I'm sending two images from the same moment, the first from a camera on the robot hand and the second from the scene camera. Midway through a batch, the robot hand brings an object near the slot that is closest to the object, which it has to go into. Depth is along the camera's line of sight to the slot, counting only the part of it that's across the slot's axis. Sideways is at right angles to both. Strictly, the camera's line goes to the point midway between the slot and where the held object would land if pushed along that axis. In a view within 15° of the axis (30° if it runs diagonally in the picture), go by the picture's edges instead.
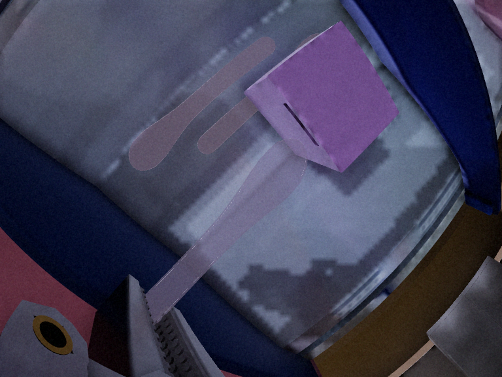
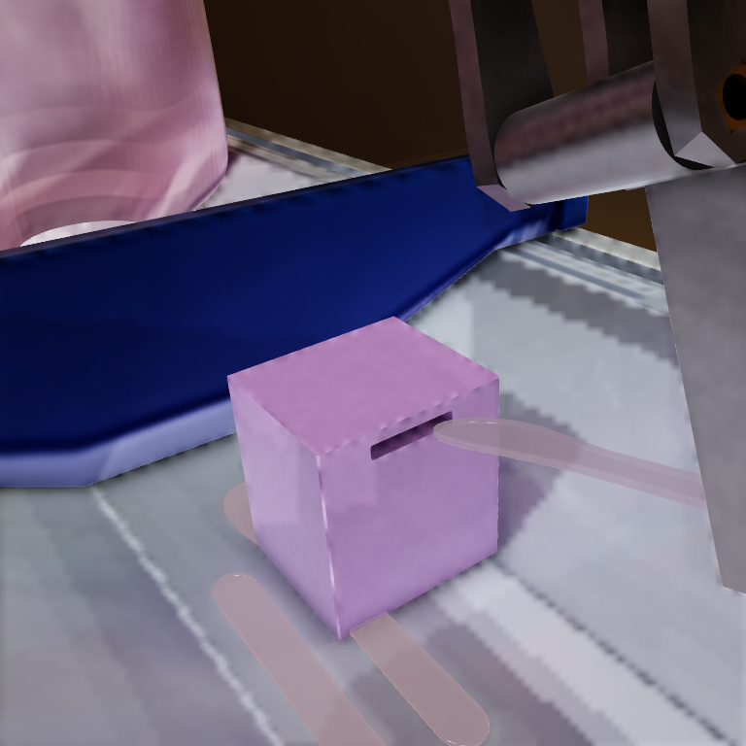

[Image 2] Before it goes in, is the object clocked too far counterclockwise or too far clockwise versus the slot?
clockwise
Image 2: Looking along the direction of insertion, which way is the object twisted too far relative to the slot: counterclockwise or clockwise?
clockwise
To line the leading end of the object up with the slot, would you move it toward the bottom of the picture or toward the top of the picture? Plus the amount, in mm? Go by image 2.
7.8 mm down
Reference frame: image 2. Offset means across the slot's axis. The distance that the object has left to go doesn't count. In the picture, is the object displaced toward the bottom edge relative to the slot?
No
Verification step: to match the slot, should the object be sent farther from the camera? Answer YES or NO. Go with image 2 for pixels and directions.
NO
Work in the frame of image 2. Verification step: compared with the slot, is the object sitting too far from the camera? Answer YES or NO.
YES
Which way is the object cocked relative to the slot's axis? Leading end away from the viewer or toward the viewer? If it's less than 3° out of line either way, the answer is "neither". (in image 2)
Away
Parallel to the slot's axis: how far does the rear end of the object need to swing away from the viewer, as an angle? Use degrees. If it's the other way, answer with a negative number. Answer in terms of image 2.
15
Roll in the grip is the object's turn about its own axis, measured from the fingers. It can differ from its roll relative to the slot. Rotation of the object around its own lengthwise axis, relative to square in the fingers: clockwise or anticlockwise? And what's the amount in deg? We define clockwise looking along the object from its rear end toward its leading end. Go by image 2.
7° clockwise
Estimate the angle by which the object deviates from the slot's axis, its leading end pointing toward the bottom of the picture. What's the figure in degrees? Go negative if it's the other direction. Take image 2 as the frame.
10
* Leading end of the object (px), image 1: (304, 146)
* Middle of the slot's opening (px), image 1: (301, 124)
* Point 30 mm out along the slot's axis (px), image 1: (252, 170)
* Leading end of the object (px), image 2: (451, 422)
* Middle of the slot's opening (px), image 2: (412, 435)
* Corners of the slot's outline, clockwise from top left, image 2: (370, 446), (452, 410), (452, 424), (371, 461)
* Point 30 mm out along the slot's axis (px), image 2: (494, 494)
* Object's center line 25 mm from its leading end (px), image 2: (516, 440)
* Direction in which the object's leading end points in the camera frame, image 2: [-0.48, -0.10, 0.87]
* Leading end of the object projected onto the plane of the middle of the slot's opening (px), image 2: (434, 411)
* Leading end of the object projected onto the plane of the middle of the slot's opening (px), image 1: (314, 137)
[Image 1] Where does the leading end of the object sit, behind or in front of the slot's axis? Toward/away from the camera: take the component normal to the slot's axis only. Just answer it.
In front
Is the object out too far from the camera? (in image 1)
No
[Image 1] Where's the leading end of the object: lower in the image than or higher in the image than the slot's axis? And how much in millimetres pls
7.8 mm lower
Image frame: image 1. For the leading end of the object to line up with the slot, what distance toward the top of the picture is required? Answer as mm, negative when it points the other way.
7.8
